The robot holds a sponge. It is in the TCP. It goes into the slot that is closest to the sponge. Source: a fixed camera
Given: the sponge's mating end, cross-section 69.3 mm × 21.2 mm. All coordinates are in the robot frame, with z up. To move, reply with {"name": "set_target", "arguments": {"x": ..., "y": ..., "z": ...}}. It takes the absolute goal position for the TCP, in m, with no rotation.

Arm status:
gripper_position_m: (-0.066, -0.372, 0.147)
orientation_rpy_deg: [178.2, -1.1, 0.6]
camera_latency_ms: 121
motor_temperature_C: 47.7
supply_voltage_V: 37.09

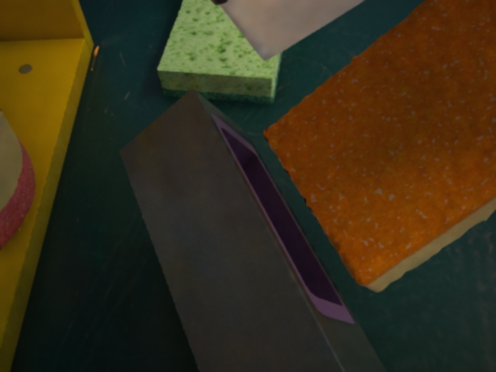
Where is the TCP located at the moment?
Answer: (-0.066, -0.372, 0.147)
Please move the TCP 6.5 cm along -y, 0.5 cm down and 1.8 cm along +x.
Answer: {"name": "set_target", "arguments": {"x": -0.048, "y": -0.437, "z": 0.142}}
